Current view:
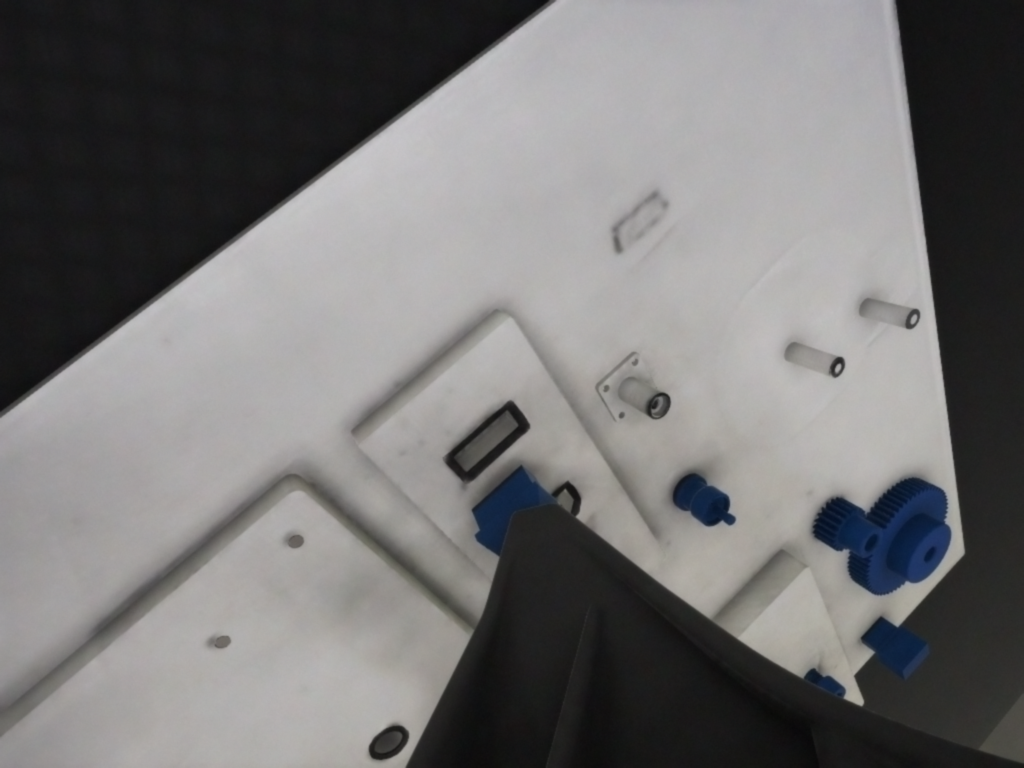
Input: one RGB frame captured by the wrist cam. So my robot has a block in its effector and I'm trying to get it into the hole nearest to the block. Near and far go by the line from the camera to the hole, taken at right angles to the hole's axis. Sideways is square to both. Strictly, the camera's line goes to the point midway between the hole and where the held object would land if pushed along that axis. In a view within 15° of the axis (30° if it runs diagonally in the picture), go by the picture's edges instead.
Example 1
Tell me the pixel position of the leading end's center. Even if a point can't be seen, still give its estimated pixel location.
[503, 493]

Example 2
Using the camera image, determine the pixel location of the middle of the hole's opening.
[487, 441]

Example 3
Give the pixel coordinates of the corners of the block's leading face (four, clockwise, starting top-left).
[471, 509], [521, 464], [535, 476], [486, 520]

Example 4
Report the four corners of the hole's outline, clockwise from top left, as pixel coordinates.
[452, 457], [507, 409], [520, 426], [467, 474]

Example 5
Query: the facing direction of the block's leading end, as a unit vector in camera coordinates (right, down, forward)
[-0.31, -0.44, 0.84]

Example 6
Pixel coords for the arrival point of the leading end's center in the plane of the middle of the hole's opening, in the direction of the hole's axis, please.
[491, 480]

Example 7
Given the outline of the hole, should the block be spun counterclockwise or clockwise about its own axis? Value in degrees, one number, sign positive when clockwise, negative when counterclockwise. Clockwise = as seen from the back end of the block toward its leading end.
9

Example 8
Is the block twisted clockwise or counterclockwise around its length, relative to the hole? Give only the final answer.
counterclockwise

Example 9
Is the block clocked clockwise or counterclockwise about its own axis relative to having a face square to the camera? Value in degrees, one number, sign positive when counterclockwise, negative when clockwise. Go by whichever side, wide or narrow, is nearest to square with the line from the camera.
19

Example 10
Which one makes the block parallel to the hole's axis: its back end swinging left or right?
right

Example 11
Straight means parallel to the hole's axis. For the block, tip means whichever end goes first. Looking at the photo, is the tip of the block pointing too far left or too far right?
It's pointing too far right.

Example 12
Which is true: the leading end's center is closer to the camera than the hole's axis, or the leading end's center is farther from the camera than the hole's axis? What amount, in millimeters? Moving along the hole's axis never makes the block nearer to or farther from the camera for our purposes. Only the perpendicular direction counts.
farther, 10 mm

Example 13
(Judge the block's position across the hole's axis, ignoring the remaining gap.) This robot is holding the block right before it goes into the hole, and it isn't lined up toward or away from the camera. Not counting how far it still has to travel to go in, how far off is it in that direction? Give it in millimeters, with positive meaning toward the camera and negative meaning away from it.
-10 mm

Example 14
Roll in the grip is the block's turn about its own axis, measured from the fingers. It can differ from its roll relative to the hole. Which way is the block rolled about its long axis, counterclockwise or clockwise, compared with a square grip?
counterclockwise
